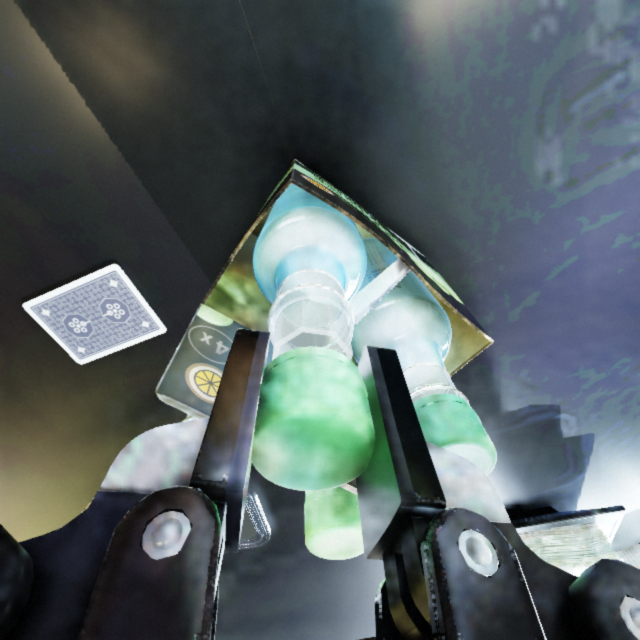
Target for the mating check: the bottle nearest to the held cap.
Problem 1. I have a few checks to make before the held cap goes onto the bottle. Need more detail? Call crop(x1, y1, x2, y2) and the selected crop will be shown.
crop(200, 250, 420, 470)
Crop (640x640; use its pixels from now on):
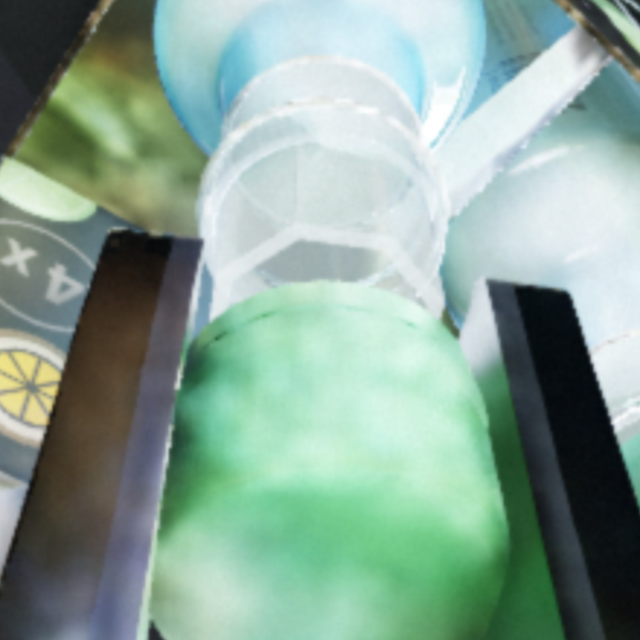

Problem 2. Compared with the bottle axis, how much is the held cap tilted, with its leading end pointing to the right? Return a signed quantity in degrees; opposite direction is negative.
0

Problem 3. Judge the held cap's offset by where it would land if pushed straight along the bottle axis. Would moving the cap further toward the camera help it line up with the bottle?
Yes

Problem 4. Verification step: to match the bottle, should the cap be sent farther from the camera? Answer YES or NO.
NO
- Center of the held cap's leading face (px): (323, 403)
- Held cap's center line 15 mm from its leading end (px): (326, 550)
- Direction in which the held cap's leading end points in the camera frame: [-0.03, -0.50, 0.86]
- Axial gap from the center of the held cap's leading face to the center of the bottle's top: 0.49 cm
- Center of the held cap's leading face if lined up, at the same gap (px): (324, 362)
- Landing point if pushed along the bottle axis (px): (323, 364)
